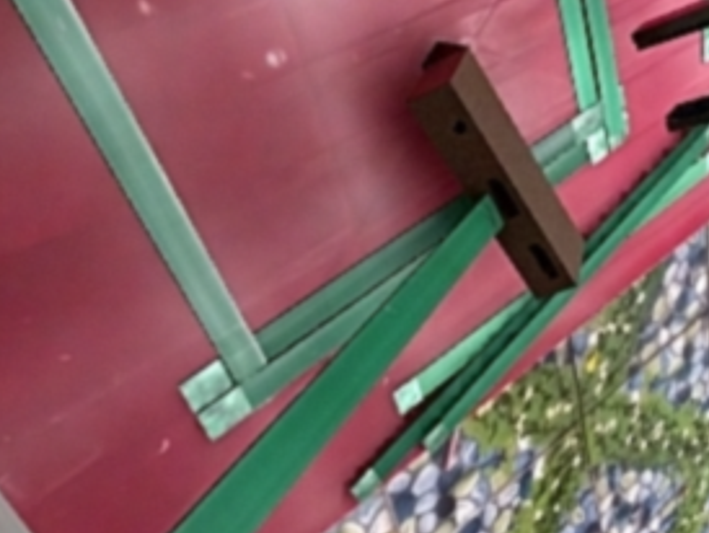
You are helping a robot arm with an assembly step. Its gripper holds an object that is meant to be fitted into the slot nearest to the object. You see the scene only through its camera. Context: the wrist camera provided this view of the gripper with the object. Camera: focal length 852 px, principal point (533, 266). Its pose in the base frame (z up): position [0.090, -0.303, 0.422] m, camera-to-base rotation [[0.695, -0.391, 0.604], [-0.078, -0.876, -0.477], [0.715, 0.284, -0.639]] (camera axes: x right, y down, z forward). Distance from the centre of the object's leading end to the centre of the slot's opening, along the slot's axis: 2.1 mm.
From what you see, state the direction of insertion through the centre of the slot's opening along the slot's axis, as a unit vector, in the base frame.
[0.81, 0.13, -0.57]
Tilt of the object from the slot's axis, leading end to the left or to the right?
right
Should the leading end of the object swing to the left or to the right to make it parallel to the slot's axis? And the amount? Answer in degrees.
10.0 deg left
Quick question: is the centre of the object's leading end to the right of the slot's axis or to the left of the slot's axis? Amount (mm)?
2.0 mm left
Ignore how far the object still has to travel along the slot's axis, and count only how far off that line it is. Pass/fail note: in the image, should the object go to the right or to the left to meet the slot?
To the right
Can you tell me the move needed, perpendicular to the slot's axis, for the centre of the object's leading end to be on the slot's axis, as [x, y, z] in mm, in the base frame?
[1.8, 4.4, 3.5]
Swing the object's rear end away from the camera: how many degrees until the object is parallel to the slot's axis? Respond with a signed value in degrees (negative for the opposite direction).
9.5
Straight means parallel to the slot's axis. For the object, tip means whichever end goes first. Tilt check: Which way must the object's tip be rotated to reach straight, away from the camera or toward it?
The tip must be rotated 9.5° toward the camera.
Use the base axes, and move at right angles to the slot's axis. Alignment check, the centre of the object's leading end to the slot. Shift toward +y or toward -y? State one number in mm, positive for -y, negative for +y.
-4.4
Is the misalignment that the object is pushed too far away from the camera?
Yes
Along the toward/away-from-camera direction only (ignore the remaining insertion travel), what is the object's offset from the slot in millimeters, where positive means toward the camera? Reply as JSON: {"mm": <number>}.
{"mm": -5.6}
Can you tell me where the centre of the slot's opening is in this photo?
(504, 197)
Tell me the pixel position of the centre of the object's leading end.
(495, 209)
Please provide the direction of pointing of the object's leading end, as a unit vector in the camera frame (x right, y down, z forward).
[0.26, -0.40, 0.88]
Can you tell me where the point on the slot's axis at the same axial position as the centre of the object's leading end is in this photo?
(503, 200)
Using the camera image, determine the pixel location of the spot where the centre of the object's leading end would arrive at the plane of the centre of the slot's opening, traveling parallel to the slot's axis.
(496, 206)
